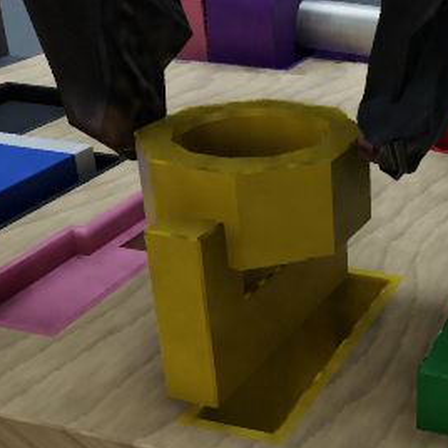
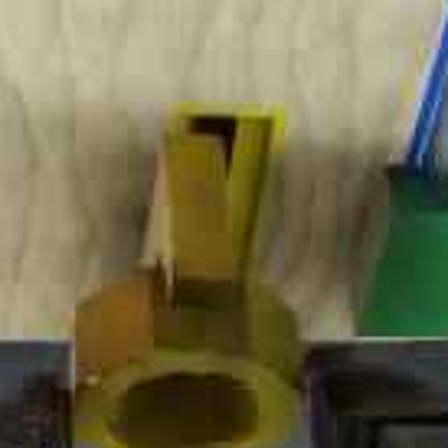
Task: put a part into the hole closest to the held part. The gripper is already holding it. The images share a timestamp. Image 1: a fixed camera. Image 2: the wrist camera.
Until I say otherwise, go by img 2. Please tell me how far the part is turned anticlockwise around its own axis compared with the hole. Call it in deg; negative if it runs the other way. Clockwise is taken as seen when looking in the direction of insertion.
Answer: -3
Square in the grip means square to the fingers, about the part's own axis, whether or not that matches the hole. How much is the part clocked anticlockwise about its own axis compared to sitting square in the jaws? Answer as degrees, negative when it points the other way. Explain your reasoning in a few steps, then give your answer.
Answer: Across its leading end, its midline runs from x=146, y=229 to x=201, y=232
Square in the fingers, that would run from x=146, y=232 to x=201, y=229
So it's rolled about 9° clockwise
Answer: -9
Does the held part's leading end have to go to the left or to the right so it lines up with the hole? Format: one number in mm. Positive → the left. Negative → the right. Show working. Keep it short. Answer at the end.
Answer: Leading end at x=174, y=231, hole at x=215, y=225
Gap along the axis ≈ 0.7 mm
Pushed straight in, it lands at x=173, y=226
Its miss has a component of 41.2 px to the left
Scale that way ≈ 7.79 px/mm
Offset = 41.2 / 7.79 = 5.3 mm
Answer: -5.3
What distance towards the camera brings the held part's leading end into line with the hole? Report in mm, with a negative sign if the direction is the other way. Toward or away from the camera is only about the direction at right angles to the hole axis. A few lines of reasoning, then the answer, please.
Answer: Img 2: leading end at x=174, y=231, hole at x=215, y=225
Img 1: leading end at x=268, y=329, hole at x=306, y=339
Let g be the gap along the axis, d the offset away from img 2's camera, and s the offset to the right in img 2
s ≈ -5.3 mm
In img 2 it looks 0.2 mm out along the axis: 0.76 g + 0.65 d + 0.01 s = 0.2
In img 1 it looks 1.6 mm out along the axis: 0.85 g - 0.5 d - 0.16 s = 1.6
Solving: g = 0.7 mm, d = -0.4 mm
Answer: -0.4
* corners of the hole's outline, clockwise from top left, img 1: x=330, y=271, x=389, y=280, x=273, y=431, x=198, y=415
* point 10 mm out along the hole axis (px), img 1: x=302, y=273
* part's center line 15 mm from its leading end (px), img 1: x=260, y=228
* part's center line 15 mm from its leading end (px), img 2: x=180, y=325
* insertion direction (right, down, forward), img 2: [-0.06, -0.78, 0.63]
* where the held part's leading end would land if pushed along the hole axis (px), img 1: x=269, y=334
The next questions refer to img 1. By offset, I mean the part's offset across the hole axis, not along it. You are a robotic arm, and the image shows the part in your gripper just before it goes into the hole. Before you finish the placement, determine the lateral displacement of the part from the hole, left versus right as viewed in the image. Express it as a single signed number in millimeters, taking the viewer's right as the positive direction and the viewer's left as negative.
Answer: -4.9 mm
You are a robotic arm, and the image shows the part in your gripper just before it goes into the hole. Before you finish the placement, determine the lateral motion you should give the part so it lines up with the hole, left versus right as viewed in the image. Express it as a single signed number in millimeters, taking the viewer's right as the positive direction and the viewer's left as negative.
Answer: +4.9 mm
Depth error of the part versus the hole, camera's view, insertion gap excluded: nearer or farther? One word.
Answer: farther
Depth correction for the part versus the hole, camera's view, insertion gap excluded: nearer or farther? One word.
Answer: nearer
